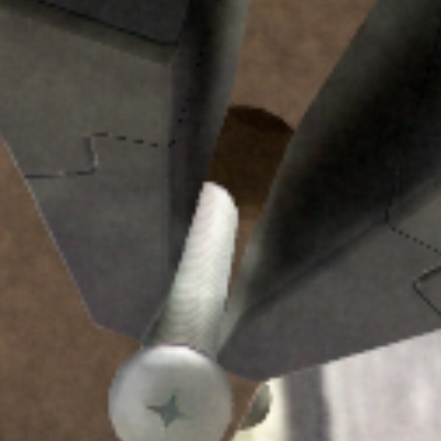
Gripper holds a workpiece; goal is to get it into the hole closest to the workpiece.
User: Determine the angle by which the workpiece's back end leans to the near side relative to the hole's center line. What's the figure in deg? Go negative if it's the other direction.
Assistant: 5
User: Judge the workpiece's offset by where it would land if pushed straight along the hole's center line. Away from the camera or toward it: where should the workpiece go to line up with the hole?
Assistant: Away from it
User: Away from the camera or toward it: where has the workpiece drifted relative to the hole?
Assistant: Toward it
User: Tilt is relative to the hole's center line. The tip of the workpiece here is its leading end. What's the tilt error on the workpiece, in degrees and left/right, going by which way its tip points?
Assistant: 3° left
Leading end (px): [202, 213]
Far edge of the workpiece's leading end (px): [191, 245]
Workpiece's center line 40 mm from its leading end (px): [175, 374]
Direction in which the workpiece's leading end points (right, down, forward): [0.00, -0.31, 0.95]
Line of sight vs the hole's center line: 22°
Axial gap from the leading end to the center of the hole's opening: 15.1 mm
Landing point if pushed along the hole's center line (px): [226, 145]
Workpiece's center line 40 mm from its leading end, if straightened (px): [134, 410]
